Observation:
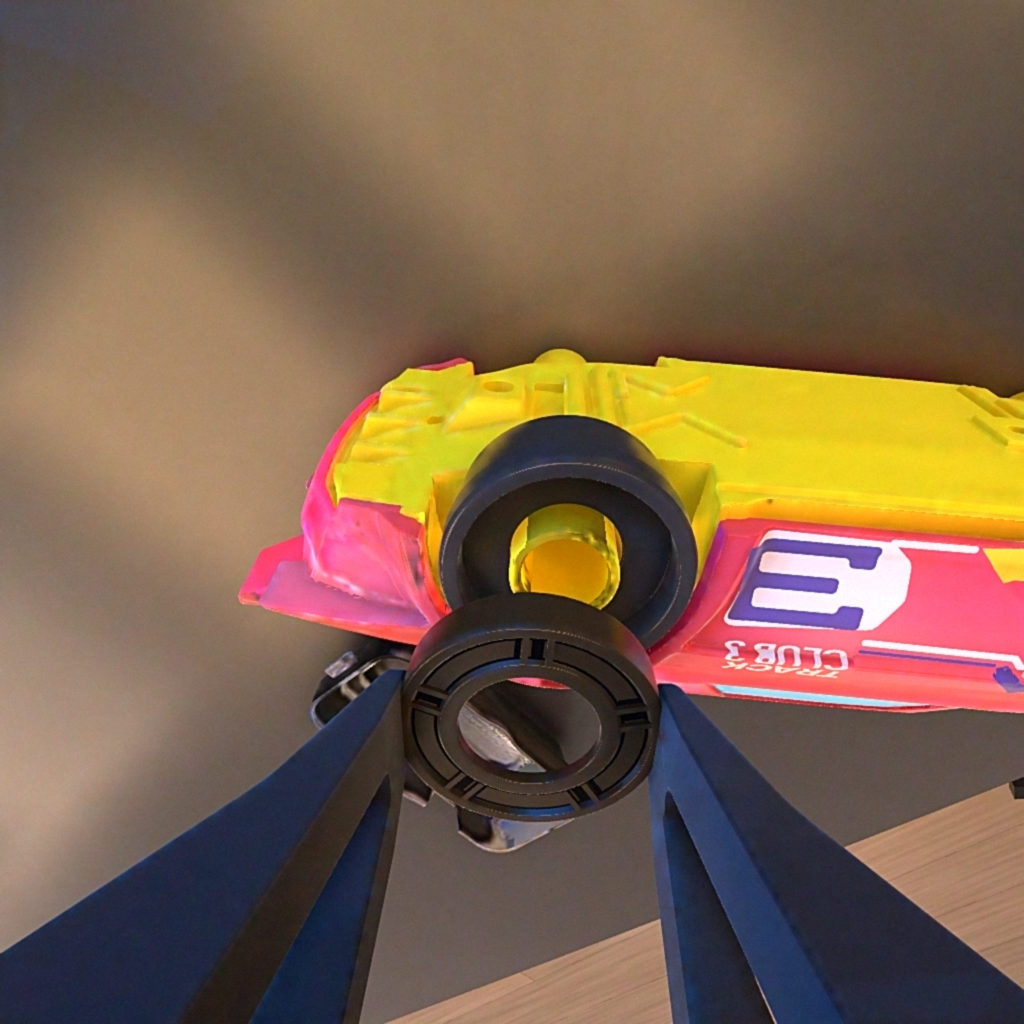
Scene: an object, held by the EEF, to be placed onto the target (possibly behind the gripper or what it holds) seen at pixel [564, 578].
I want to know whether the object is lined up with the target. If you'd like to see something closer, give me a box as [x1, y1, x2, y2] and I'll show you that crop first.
[360, 480, 720, 840]
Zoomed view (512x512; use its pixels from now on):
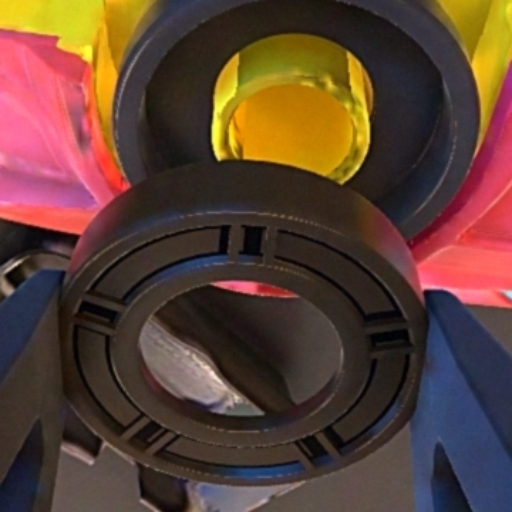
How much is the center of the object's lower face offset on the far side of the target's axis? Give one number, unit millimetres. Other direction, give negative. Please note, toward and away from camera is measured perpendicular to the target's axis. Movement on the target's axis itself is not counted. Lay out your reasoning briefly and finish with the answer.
Leading end at x=242, y=301, target at x=290, y=139
Gap along the axis ≈ 23.8 mm
Pushed straight on, it lands at x=247, y=168
Its miss has a component of 29.8 px to the far side
Scale that way ≈ 6.32 px/mm
Offset = 29.8 / 6.32 = 4.7 mm
=> +4.7
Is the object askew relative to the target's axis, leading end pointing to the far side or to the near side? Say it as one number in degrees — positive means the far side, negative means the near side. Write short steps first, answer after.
Leading end at x=242, y=301
10 mm back along its center line: x=239, y=372
If it were straight, that would be at x=239, y=374
The difference has a component of 1.2 px to the near side
At about 6.99 px/mm, that's 1.2 / 6.99 = 0.2 mm
Its back end leans asin(0.2 / 10) = 1° that way, so its leading end points to the far side
=> +1
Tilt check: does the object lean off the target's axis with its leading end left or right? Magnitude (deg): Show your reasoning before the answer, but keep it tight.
Leading end at x=242, y=301
10 mm back along its center line: x=239, y=372
If it were straight, that would be at x=239, y=374
The difference has a component of 0.2 px left
At about 9.98 px/mm, that's 0.2 / 9.98 = 0.0 mm
Its back end leans asin(0.0 / 10) = 0° that way
=> 0 deg
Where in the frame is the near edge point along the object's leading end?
x=241, y=157
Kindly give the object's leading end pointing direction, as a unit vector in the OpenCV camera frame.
[0.05, -0.49, 0.87]
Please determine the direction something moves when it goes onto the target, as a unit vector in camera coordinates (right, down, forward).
[0.05, -0.50, 0.86]
